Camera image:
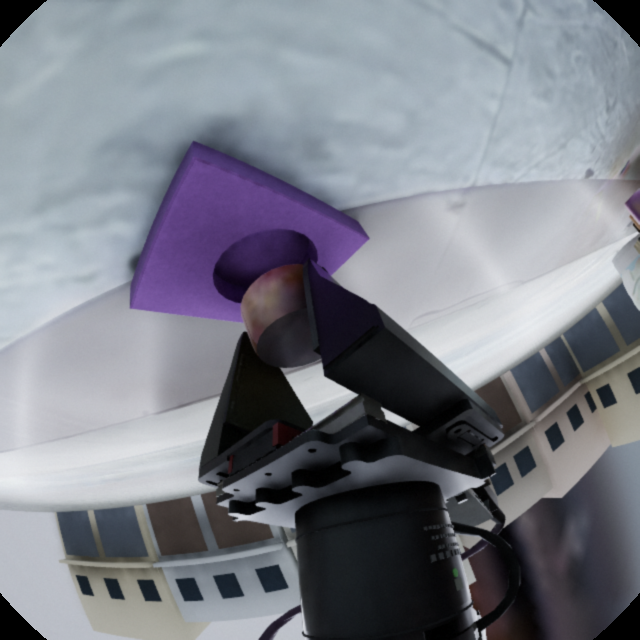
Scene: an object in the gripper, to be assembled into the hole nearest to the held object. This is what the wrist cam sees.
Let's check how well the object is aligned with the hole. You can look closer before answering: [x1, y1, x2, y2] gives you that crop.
[150, 140, 390, 380]
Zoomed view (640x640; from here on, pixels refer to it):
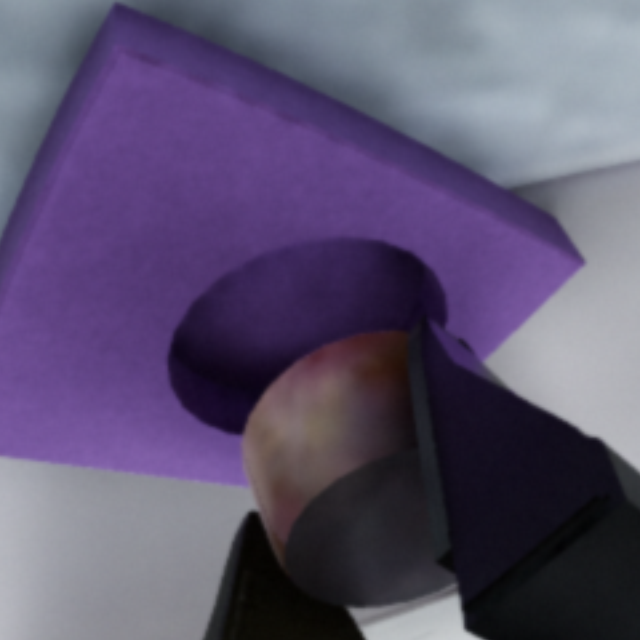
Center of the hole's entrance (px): [311, 349]
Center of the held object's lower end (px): [368, 428]
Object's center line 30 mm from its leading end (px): [407, 535]
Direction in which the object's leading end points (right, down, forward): [-0.32, -0.72, 0.61]
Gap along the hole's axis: 0.0096 m
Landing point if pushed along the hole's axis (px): [355, 394]
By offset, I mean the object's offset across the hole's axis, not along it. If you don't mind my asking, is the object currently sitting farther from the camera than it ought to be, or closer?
farther
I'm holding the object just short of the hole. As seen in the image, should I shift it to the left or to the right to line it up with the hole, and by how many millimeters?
To the left, 5.7 mm
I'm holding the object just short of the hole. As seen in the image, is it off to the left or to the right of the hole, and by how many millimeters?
To the right, 5.7 mm
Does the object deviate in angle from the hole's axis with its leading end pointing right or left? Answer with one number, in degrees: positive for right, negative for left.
0
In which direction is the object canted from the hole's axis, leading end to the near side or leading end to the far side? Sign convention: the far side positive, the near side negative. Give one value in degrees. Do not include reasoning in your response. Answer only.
10
